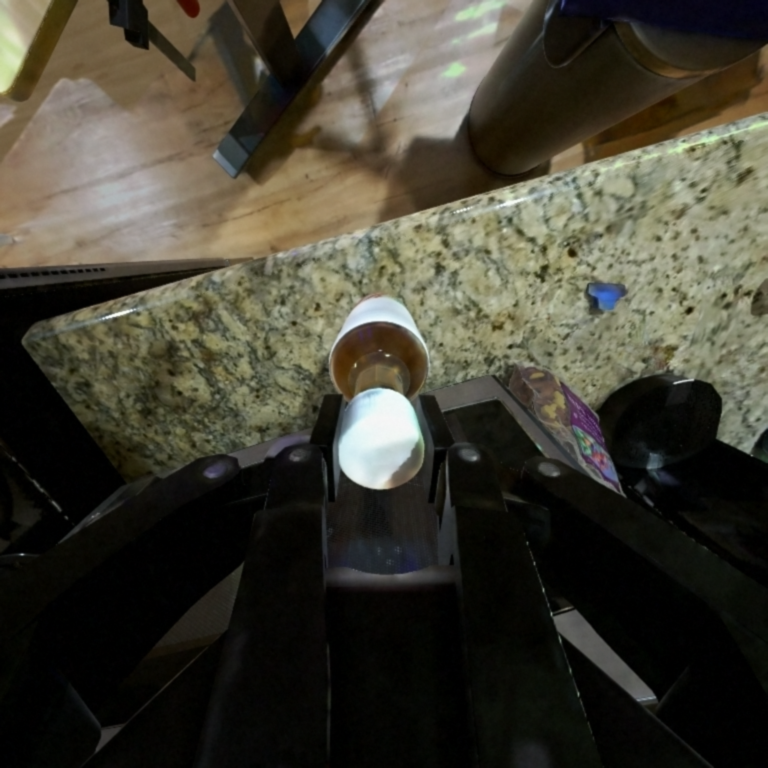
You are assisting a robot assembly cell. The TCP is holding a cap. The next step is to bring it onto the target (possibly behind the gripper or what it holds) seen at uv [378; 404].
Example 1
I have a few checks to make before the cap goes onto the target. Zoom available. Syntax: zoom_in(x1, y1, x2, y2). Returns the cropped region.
zoom_in(330, 340, 470, 480)
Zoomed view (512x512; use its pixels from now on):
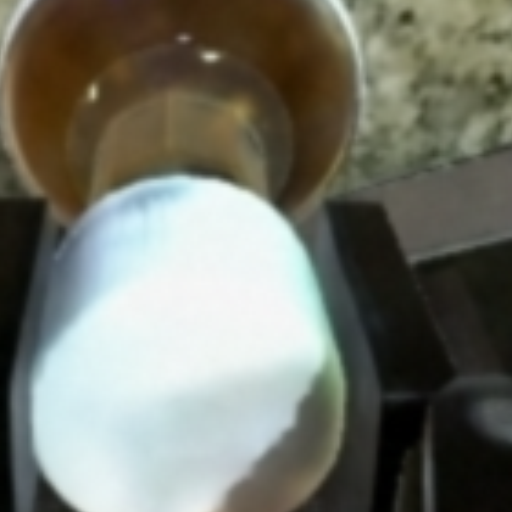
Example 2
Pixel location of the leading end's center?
[181, 300]
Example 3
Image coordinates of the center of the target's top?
[177, 234]
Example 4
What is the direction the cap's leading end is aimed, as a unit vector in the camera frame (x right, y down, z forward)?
[-0.03, -0.39, 0.92]
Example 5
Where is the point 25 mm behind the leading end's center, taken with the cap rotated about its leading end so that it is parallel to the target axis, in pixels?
[182, 439]
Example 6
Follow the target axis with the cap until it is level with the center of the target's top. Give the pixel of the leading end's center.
[180, 212]
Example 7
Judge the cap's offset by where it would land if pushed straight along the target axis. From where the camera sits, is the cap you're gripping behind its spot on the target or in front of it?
In front
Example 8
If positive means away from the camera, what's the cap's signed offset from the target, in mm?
-3.3 mm
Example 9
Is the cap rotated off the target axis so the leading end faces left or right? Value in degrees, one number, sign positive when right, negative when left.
-1
